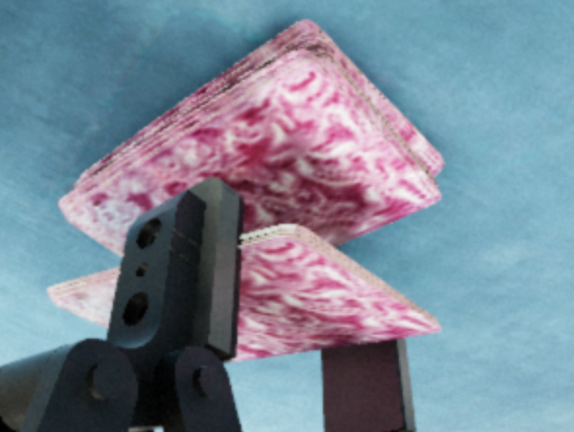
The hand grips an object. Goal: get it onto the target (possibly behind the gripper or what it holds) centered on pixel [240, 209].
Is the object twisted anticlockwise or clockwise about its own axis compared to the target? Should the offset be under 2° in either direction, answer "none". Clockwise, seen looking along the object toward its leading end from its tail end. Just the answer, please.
none
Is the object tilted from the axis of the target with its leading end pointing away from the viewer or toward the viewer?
Toward
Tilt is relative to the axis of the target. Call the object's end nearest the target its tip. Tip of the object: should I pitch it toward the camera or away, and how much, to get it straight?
Away, 11°
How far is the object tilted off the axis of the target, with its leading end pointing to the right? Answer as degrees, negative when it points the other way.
6
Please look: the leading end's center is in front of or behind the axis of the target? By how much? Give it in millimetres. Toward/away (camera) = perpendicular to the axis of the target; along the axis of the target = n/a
9 mm behind
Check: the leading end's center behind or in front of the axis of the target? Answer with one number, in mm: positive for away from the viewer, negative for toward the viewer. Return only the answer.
9
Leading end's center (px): (234, 308)
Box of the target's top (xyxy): [54, 51, 440, 307]
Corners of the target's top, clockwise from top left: (54, 211), (309, 51), (440, 198), (196, 307)
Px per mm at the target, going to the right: 3.8
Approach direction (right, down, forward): [0.02, -0.58, 0.82]
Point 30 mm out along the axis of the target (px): (233, 306)
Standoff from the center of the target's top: 25 mm
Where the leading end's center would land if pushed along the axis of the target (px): (239, 230)
